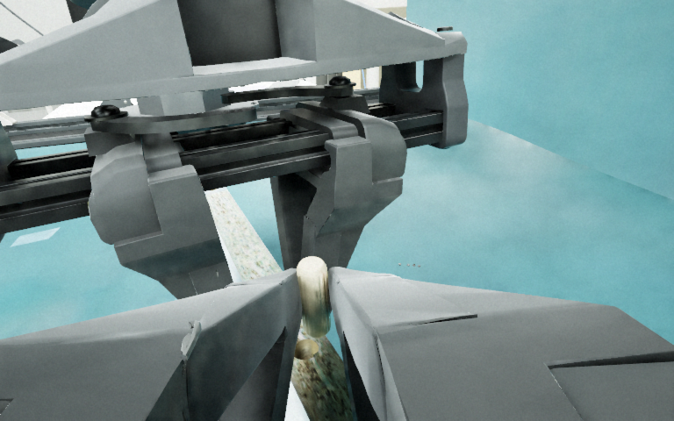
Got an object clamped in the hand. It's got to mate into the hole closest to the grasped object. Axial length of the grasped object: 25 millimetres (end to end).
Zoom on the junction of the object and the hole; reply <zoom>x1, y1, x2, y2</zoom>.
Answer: <zoom>220, 190, 400, 370</zoom>
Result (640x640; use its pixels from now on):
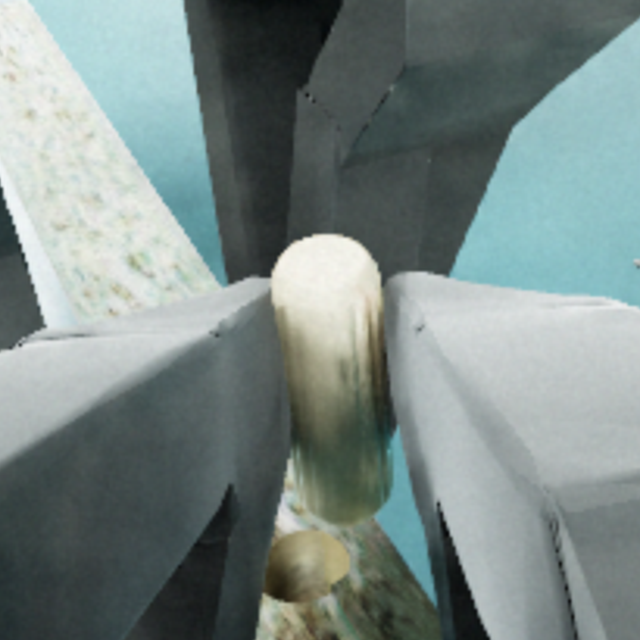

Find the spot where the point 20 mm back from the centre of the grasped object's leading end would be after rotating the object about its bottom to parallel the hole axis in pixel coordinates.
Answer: [325, 289]

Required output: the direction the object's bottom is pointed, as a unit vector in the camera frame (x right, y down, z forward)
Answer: [0.04, 0.85, 0.52]

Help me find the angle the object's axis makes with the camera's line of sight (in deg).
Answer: 42.7°

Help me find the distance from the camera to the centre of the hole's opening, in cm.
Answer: 12.9 cm

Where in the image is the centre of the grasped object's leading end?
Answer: [345, 499]

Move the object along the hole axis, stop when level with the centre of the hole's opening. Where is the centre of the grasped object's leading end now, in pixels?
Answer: [352, 565]

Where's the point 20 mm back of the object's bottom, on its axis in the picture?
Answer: [328, 308]

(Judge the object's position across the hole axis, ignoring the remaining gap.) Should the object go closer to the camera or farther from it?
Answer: Farther

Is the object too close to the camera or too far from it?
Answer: Too close

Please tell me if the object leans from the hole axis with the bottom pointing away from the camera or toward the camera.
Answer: Away

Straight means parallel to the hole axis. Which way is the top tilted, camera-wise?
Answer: Toward the camera.

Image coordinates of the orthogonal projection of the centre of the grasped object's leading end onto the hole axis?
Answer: [295, 499]

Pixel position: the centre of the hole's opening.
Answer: [302, 565]

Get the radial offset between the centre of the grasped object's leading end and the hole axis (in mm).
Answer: 4.1 mm
